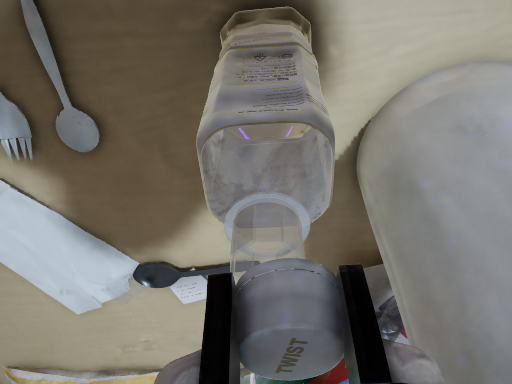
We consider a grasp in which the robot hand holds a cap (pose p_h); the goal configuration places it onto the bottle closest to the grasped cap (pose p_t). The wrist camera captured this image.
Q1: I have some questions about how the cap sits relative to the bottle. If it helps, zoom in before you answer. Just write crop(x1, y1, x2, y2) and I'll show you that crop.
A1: crop(170, 164, 390, 384)
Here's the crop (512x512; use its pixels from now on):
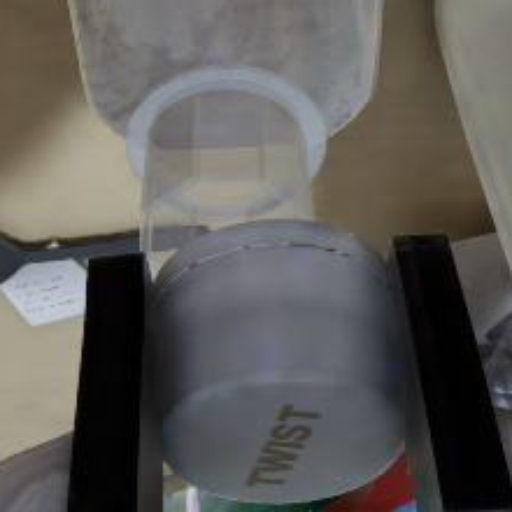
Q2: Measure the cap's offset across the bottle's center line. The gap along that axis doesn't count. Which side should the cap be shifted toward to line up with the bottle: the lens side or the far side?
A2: the far side
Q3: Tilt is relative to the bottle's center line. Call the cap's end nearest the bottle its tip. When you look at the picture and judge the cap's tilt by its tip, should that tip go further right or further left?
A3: The tip should go further right.
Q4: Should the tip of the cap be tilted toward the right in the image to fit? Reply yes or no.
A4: yes
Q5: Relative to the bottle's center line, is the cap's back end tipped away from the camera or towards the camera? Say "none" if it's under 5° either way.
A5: none
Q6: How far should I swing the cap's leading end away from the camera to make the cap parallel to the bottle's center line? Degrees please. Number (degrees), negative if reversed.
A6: 3.6
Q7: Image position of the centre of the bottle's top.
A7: (224, 240)
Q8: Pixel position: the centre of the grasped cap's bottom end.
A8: (271, 296)
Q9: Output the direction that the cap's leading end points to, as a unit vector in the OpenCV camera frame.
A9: [-0.01, -0.66, 0.75]
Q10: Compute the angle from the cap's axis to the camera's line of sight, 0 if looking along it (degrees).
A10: 54.2°
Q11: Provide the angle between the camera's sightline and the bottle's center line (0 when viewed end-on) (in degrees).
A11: 47.4°
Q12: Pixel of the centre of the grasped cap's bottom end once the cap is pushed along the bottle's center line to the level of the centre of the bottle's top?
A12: (268, 220)
